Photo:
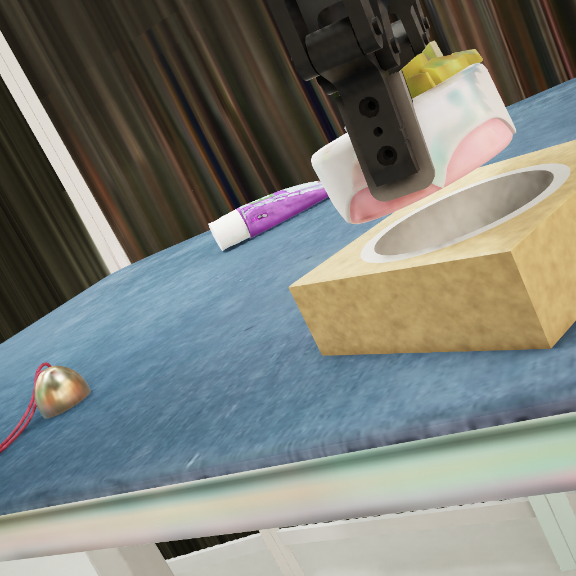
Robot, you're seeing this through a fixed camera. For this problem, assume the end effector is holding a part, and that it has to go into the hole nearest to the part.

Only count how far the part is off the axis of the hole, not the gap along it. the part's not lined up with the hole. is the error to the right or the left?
to the left
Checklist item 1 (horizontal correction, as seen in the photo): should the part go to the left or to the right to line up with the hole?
Right
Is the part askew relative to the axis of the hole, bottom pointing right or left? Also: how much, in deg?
right, 4°
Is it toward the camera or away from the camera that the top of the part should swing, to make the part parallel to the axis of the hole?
toward
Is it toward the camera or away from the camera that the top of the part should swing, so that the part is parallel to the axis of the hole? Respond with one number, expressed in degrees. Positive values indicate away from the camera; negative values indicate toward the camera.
-2
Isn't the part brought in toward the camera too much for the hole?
Yes
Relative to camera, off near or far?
Near
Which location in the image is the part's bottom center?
(428, 181)
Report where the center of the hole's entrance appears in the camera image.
(459, 211)
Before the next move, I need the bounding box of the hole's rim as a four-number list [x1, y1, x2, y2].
[374, 170, 553, 255]
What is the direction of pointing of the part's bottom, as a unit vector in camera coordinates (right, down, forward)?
[0.49, 0.86, 0.17]
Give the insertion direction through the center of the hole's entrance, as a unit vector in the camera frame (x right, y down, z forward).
[0.43, 0.87, 0.22]
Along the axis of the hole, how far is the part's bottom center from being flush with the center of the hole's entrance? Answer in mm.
17 mm
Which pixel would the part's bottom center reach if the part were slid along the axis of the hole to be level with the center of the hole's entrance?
(445, 221)
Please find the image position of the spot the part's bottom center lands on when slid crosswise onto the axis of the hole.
(443, 172)
